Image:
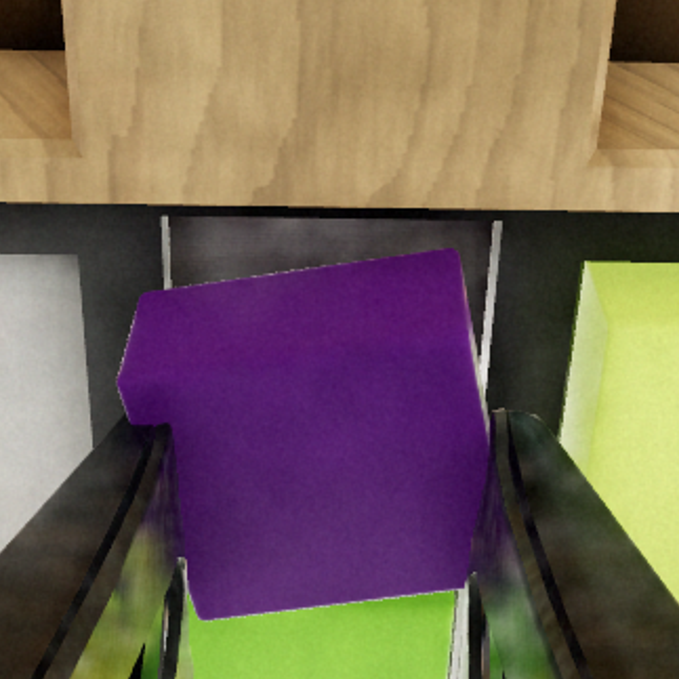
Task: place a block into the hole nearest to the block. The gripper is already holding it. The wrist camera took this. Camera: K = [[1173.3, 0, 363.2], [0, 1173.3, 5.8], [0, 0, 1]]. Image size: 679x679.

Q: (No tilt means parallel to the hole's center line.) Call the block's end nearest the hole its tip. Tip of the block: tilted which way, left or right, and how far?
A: 1.6° to the right

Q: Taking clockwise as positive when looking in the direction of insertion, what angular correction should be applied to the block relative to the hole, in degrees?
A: 12.1°

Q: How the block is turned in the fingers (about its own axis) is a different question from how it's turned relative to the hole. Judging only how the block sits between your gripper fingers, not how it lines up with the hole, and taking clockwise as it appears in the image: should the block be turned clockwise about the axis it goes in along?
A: Yes
